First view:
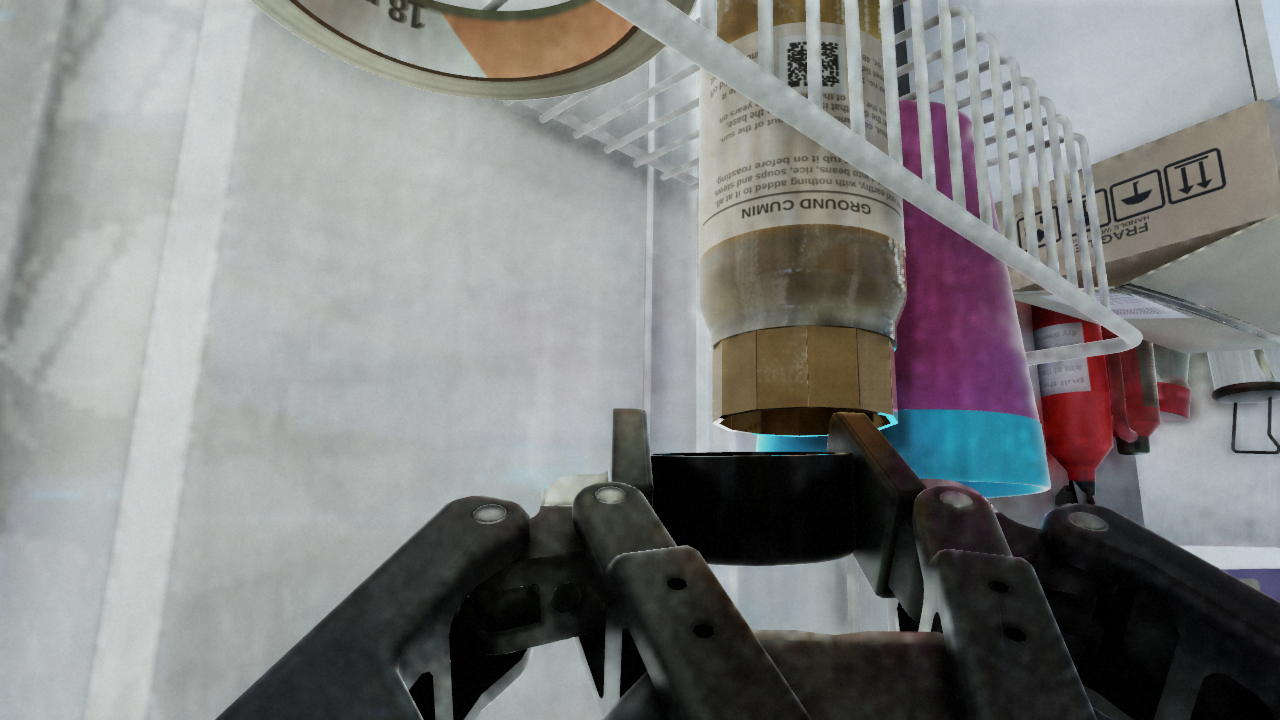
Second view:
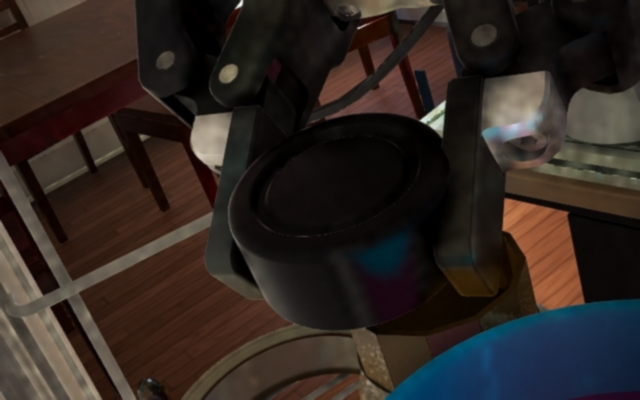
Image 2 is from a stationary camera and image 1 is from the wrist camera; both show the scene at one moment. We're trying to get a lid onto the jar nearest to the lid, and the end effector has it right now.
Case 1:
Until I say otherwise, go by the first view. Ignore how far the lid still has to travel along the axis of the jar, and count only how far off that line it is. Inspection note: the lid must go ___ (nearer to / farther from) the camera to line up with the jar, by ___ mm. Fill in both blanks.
Farther from, 2.8 mm
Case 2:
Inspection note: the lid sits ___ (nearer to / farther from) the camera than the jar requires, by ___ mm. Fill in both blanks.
Nearer to, 2.8 mm
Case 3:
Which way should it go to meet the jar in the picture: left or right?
Right
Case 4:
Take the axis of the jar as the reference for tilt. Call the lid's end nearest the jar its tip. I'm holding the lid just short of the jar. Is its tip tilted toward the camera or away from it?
Toward the camera.
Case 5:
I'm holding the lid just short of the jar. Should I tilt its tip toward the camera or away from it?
Away from the camera.
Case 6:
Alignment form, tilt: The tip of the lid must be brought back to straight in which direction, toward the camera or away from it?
The tip must be brought back 8° away from the camera.
